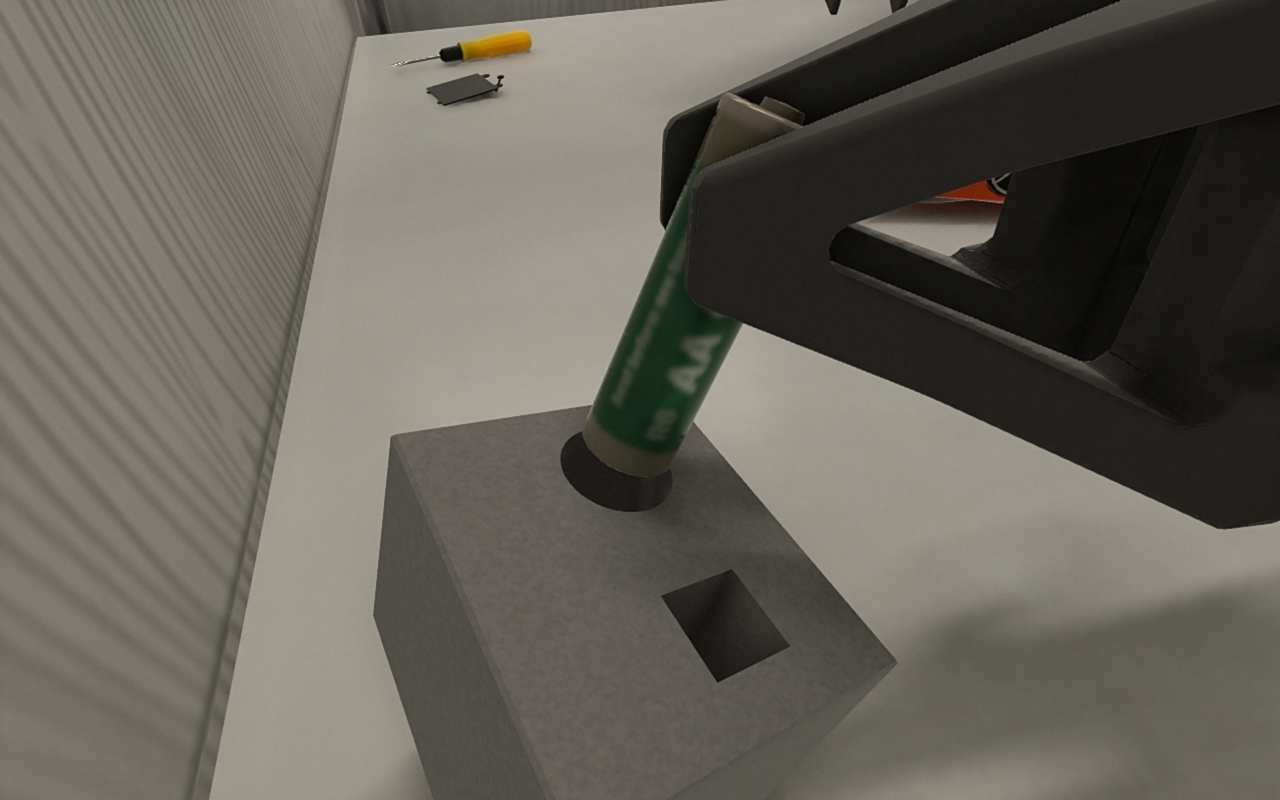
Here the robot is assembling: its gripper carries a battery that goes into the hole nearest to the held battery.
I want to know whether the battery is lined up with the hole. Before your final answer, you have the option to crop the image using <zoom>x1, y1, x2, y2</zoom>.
<zoom>500, 300, 810, 610</zoom>
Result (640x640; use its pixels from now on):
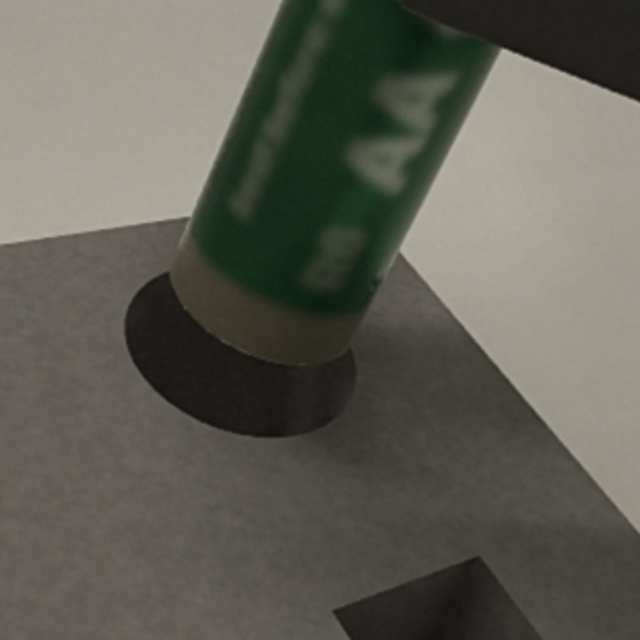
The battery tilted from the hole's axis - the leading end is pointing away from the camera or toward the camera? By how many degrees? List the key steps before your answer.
If it were straight, the battery would be seen about 50° from end-on
It's seen about 59° from end-on
Its tail end leans 59 - 50 = 9° away from the camera, so its leading end points toward the camera
Answer: Toward, 9°
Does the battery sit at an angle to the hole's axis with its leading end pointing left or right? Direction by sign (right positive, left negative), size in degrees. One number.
-3
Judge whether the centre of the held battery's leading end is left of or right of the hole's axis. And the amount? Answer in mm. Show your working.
Leading end at (258, 309), hole at (242, 345)
Gap along the axis ≈ 3.7 mm
Pushed straight in, it lands at (244, 345)
Its miss has a component of 1.7 px right
Scale that way ≈ 13.65 px/mm
Offset = 1.7 / 13.65 = 0.1 mm
Answer: Right, 0.1 mm
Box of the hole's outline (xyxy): [125, 264, 356, 437]
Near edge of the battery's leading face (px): (239, 359)
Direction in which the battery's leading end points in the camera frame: [-0.37, 0.81, 0.44]
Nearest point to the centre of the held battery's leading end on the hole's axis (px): (256, 309)
